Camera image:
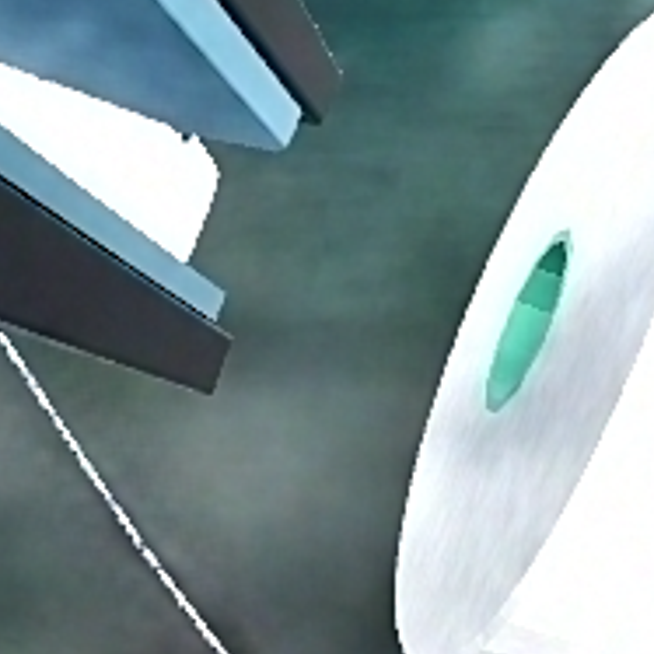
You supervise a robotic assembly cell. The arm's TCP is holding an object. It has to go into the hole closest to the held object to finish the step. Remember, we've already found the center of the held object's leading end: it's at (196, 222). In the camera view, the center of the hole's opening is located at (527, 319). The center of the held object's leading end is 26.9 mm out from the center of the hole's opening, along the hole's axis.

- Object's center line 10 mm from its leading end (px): (77, 178)
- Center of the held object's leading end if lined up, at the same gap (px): (211, 191)
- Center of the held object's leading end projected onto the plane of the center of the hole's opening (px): (519, 352)
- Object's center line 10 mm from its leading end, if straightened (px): (78, 176)
